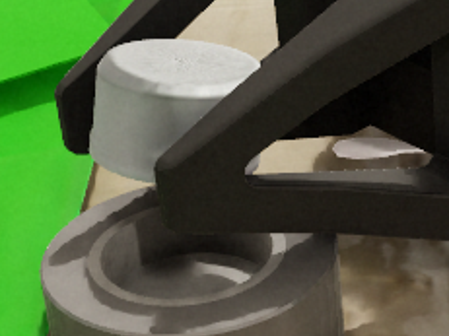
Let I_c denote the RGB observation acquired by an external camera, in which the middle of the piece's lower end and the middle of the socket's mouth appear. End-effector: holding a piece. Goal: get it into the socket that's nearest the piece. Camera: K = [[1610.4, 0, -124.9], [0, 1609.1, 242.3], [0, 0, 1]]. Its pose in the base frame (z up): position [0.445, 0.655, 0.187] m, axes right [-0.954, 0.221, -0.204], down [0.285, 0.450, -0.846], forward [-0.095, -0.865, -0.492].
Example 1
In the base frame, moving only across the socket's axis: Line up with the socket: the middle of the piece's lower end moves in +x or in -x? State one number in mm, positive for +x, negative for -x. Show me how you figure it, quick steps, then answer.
Move right ≈ -0.2 mm, along [-0.95, 0.32, 0.00]
Move away from the camera ≈ -4.8 mm, along [-0.32, -0.95, 0.00]
x: -0.2 × -0.95 + -4.8 × -0.32 = 1.7 mm
=> 1.7
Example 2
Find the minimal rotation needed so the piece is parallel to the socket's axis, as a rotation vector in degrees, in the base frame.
[-3, 13, 0]
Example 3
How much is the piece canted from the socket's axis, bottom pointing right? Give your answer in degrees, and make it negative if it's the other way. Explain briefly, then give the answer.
Bottom at (173, 154)
10 mm back along its center line: (178, 103)
If it were straight, that would be at (167, 107)
The difference has a component of 11.2 px right
At about 5.52 px/mm, that's 11.2 / 5.52 = 2.0 mm
Its rear end leans asin(2.0 / 10) = 12° that way, so its bottom points left
=> -12
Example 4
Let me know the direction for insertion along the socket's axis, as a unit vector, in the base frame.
[0.00, 0.00, -1.00]
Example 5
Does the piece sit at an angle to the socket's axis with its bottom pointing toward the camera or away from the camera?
toward
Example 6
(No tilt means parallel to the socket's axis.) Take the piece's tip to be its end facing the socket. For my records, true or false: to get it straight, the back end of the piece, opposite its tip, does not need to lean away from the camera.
True
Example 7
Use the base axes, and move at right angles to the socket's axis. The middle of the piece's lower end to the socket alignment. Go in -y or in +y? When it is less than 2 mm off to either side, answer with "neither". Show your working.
Move right ≈ -0.2 mm, along [-0.95, 0.32, 0.00]
Move away from the camera ≈ -4.8 mm, along [-0.32, -0.95, 0.00]
y: -0.2 × 0.32 + -4.8 × -0.95 = 4.5 mm
=> +y
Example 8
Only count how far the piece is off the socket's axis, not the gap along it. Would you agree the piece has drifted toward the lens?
No
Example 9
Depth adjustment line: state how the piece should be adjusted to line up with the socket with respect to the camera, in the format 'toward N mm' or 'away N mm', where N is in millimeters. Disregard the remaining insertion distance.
toward 4.8 mm
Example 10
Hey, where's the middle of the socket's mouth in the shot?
(185, 251)
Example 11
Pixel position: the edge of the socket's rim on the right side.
(272, 240)
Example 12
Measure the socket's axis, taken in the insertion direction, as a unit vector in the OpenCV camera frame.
[0.20, 0.85, 0.49]
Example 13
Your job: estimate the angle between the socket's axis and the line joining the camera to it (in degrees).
58 degrees
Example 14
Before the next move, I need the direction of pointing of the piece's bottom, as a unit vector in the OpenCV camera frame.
[-0.01, 0.91, 0.42]
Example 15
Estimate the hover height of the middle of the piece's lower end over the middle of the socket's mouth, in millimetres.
18.5 mm
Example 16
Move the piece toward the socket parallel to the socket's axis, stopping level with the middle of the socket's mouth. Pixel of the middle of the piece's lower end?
(184, 238)
